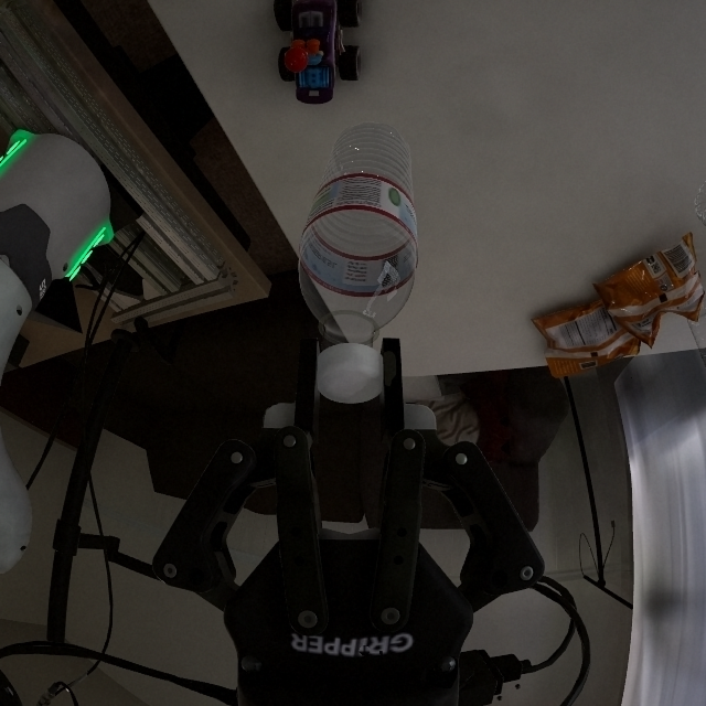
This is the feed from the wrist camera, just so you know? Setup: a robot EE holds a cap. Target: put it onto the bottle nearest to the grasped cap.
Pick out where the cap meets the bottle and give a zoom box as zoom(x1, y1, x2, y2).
zoom(280, 290, 400, 410)
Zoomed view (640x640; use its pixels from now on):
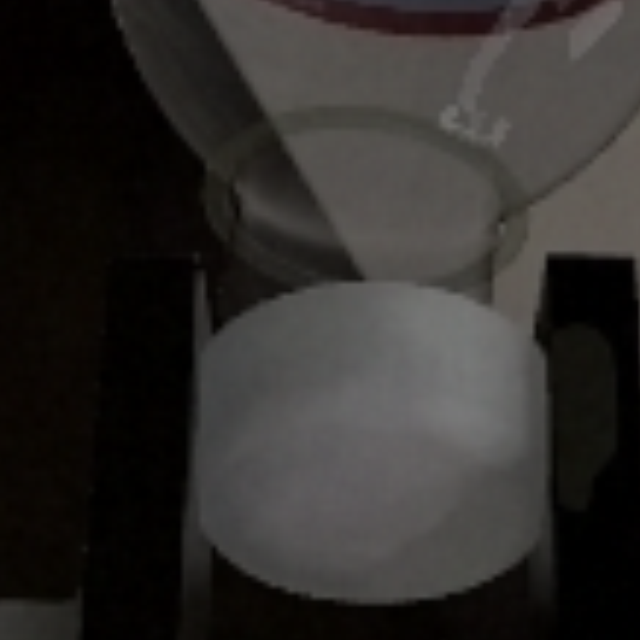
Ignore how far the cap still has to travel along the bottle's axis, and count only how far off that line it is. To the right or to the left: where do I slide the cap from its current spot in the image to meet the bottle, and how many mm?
To the left, 2 mm
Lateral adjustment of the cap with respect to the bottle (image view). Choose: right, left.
Left
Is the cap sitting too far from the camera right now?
No
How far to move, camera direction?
3 mm away from the camera.
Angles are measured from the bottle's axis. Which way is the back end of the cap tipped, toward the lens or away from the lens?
Toward the lens
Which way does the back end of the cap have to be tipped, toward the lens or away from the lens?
Away from the lens
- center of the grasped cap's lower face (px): [373, 393]
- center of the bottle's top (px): [352, 314]
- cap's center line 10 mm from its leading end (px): [371, 501]
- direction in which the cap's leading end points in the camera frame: [0.01, -0.79, 0.61]
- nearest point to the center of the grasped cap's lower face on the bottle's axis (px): [340, 408]
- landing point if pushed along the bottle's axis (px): [385, 298]
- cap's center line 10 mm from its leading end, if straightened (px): [360, 507]
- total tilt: 8.1 deg
